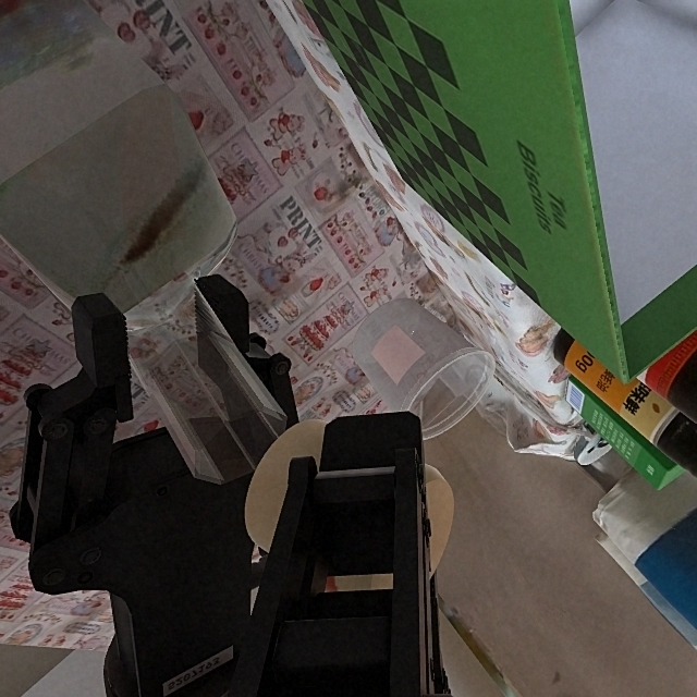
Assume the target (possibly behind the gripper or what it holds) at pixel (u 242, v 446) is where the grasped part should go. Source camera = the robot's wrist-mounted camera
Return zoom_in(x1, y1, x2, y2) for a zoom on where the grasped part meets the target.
zoom_in(130, 320, 440, 630)
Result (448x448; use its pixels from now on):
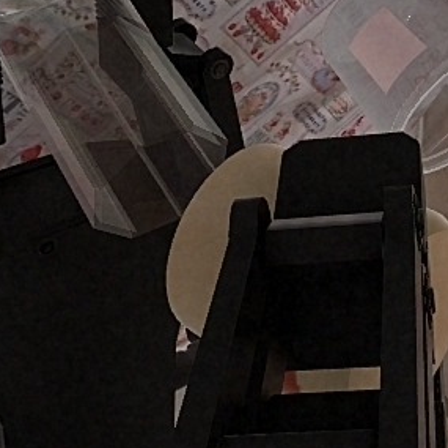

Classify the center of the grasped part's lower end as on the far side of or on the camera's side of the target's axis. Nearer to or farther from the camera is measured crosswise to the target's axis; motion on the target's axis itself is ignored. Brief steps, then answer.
Leading end at (240, 237), target at (162, 183)
Gap along the axis ≈ 15.3 mm
Pushed straight on, it lands at (193, 167)
Its miss has a component of 4.3 px away from the camera
Scale that way ≈ 3.47 px/mm
Offset = 4.3 / 3.47 = 1.2 mm
=> far side

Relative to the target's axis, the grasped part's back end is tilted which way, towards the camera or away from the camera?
towards

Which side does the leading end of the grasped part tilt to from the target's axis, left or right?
left
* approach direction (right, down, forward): [-0.55, -0.61, 0.57]
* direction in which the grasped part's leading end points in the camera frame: [-0.77, -0.27, 0.58]
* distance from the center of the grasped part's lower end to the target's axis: 5.5 mm
